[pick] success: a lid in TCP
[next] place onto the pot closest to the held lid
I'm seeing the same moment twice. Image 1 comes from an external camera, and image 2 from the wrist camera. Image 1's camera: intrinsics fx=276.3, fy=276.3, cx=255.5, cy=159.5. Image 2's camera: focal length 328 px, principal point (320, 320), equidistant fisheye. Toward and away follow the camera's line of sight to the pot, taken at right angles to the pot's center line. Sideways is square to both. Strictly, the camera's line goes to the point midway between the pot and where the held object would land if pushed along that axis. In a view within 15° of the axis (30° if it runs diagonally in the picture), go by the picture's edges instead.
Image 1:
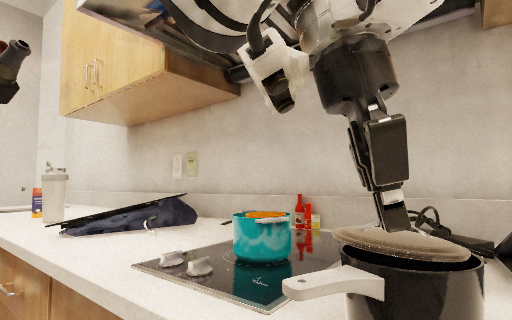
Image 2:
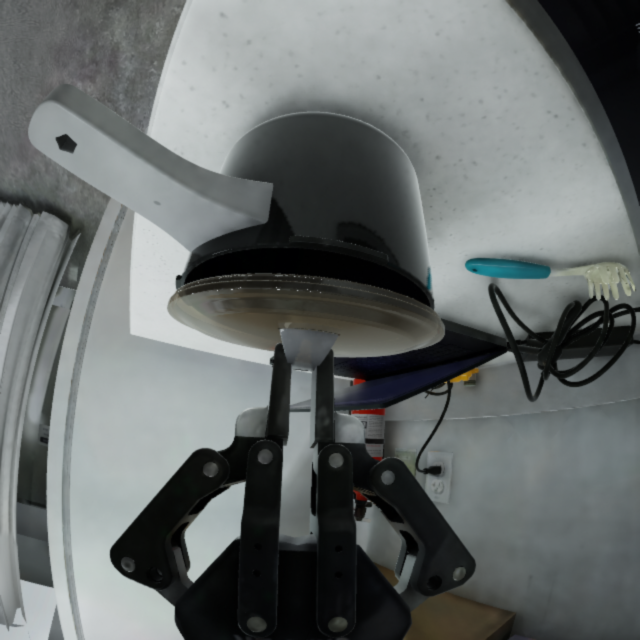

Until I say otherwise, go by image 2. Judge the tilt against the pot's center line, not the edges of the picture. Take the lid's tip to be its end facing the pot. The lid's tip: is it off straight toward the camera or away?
Toward, by 6°.

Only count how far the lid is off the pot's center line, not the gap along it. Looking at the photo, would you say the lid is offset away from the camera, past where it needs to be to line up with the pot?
No
